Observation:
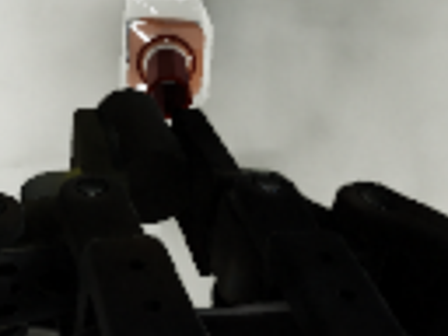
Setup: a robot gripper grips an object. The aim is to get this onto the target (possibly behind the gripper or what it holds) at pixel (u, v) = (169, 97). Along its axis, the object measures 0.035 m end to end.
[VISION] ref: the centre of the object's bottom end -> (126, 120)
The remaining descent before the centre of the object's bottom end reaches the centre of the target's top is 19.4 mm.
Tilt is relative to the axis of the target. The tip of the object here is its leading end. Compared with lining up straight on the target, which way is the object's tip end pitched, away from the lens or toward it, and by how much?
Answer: Toward the lens, 4°
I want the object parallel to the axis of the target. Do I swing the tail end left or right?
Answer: left
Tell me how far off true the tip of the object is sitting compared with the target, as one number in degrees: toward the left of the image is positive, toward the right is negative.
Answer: 11°
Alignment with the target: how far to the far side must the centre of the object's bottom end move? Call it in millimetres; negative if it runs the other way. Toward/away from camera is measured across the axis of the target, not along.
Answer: 0.9
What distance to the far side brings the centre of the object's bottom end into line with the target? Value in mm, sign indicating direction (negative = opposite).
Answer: 0.9
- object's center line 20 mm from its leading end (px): (141, 156)
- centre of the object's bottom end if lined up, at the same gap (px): (171, 123)
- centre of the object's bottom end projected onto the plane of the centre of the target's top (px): (128, 94)
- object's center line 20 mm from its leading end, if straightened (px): (124, 152)
